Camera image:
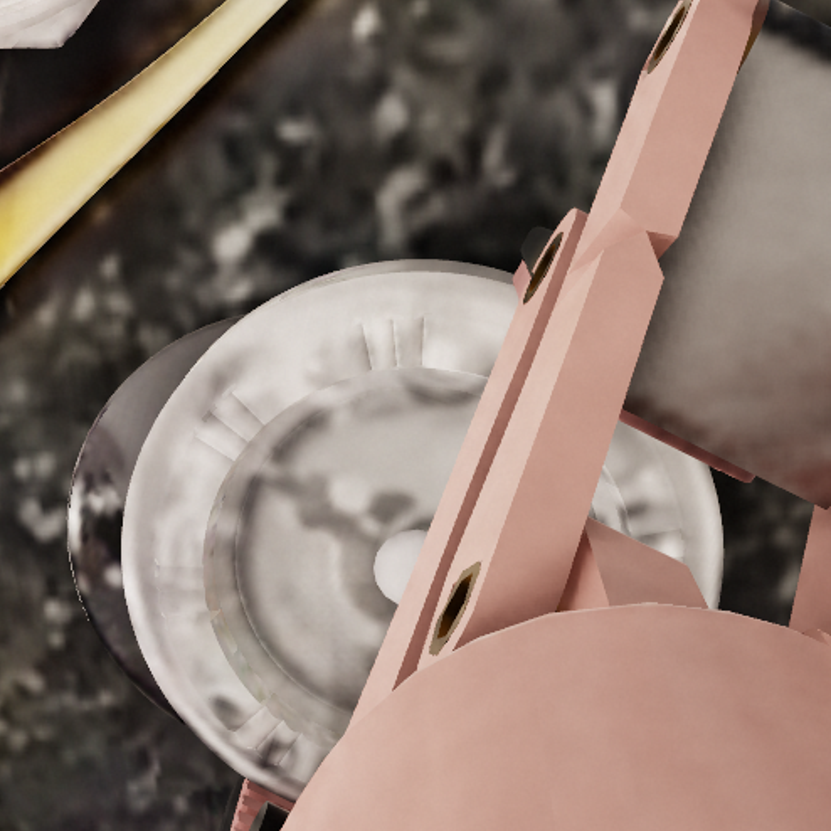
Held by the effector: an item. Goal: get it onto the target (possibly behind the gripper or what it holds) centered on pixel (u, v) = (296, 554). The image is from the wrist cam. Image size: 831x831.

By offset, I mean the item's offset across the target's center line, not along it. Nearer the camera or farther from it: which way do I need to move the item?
Farther from it.

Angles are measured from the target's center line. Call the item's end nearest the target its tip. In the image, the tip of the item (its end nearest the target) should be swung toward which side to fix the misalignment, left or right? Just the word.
right

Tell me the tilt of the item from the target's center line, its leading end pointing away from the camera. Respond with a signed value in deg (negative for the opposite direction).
1

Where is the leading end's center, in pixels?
[416, 540]

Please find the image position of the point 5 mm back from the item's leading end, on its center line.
[415, 553]

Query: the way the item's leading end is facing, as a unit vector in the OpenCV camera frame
[0.09, -0.30, 0.95]

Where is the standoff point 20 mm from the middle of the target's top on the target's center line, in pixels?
[274, 610]

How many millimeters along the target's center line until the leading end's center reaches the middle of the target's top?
4.6 mm

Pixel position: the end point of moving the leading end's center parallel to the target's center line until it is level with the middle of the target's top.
[417, 529]

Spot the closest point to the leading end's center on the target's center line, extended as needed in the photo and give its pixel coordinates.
[291, 566]

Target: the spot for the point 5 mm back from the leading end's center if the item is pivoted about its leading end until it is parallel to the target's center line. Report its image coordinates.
[413, 553]

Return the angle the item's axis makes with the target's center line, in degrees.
3 deg
